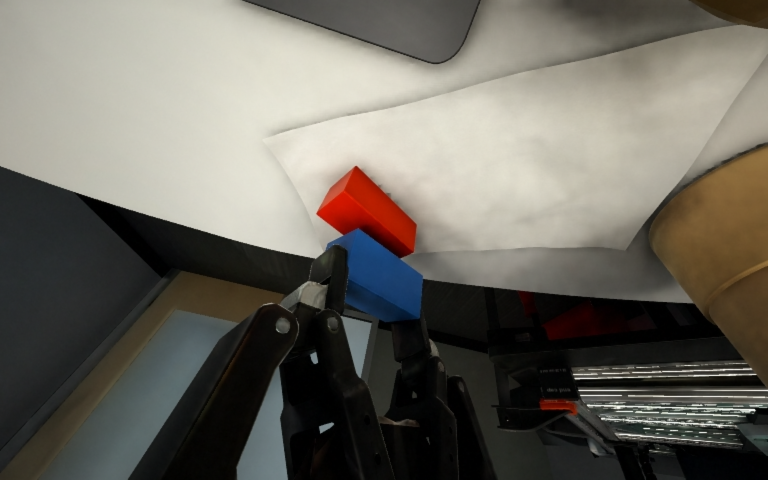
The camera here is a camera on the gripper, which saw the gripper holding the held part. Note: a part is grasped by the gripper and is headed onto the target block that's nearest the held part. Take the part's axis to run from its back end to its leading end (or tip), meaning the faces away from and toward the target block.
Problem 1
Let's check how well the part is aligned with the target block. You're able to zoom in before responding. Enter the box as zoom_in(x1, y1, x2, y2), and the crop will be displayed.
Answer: zoom_in(260, 130, 460, 330)
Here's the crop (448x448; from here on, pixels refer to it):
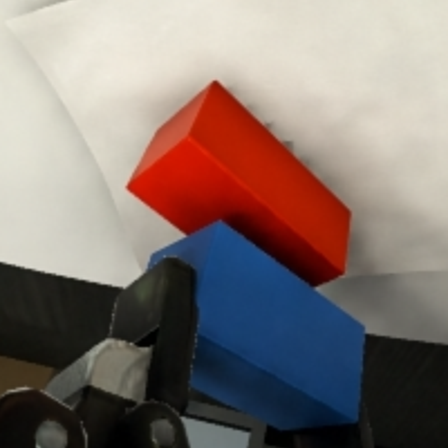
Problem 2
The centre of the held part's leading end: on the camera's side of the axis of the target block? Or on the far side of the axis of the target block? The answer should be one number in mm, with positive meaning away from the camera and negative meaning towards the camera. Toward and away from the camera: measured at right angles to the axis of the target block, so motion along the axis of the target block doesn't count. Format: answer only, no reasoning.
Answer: +11.2
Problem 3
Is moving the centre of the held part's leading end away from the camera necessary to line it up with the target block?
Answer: no
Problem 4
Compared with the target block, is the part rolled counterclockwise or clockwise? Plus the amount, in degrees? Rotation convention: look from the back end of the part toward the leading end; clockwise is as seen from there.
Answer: clockwise, 1.8°
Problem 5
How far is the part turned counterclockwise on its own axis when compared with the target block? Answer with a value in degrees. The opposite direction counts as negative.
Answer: -1.8
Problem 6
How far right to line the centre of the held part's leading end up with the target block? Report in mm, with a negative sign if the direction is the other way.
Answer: -10.7
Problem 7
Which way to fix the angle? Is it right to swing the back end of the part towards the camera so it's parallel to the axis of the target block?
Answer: yes
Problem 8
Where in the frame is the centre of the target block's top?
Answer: (238, 234)
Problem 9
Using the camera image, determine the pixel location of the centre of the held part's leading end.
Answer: (263, 290)
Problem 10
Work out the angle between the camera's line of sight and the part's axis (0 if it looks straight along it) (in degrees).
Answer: 60.5°
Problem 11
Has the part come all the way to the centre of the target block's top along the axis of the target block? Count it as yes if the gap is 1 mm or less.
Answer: no
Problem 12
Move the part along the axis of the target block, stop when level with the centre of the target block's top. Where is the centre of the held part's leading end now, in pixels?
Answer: (268, 268)
